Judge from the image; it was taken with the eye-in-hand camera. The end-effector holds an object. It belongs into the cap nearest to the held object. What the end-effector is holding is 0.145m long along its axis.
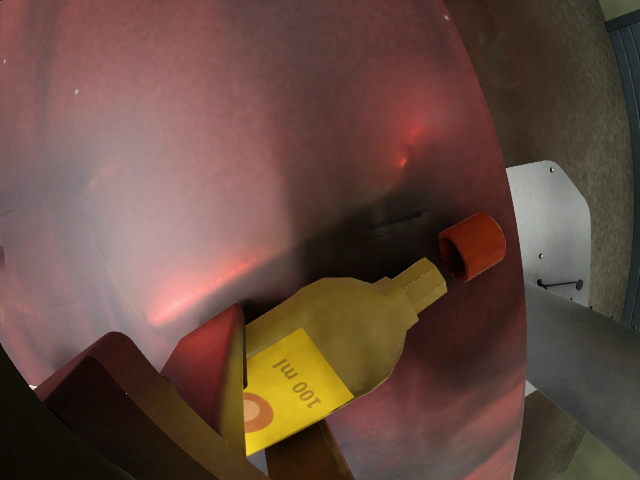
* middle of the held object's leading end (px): (433, 275)
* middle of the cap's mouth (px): (451, 258)
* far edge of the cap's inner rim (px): (444, 262)
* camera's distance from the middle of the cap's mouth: 11.6 cm
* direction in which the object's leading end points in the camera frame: [0.84, -0.54, 0.08]
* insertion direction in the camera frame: [0.90, -0.43, 0.03]
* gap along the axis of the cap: 9 mm
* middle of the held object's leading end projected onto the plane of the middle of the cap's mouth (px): (453, 264)
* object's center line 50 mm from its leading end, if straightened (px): (307, 337)
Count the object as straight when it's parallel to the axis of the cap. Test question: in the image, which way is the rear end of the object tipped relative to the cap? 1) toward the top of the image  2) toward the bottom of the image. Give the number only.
2
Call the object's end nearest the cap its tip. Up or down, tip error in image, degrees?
Up 7.8°
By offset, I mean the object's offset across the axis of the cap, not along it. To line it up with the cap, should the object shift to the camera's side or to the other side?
the camera's side
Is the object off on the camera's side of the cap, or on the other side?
the other side
